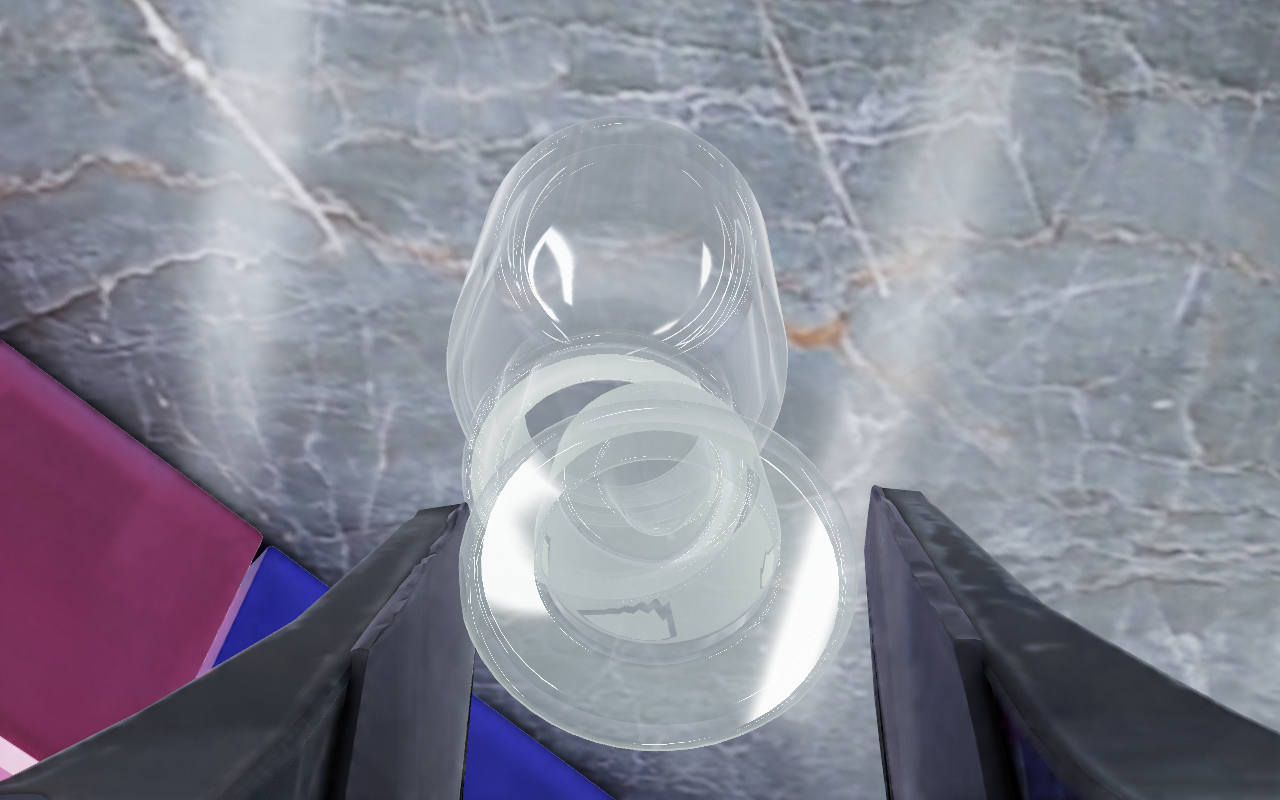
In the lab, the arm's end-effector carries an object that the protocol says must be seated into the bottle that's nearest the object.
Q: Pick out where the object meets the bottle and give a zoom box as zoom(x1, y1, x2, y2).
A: zoom(350, 110, 920, 680)
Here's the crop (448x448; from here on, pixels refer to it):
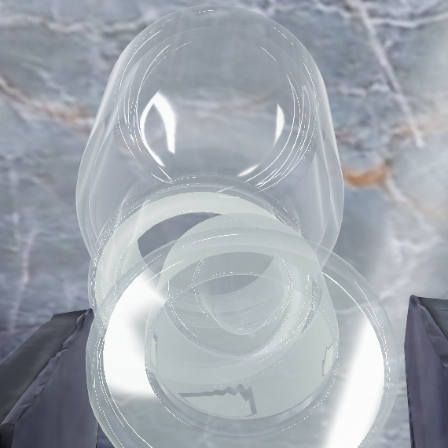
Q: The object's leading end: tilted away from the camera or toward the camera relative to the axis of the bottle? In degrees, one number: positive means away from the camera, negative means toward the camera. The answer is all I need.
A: 0
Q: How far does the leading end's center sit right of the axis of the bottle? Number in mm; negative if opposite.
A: +5.3
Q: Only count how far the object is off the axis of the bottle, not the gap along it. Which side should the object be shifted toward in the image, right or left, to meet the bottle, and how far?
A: Left, 5.3 mm
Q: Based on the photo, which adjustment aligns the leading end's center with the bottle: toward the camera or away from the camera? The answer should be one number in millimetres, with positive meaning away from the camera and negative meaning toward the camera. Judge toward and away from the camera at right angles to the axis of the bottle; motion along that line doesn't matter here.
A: +5.4
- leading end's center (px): (241, 286)
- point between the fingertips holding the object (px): (239, 298)
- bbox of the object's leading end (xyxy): [159, 212, 323, 356]
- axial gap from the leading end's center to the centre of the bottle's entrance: 8.3 mm
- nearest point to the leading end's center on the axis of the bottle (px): (201, 319)
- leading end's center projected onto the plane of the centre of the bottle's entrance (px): (241, 259)
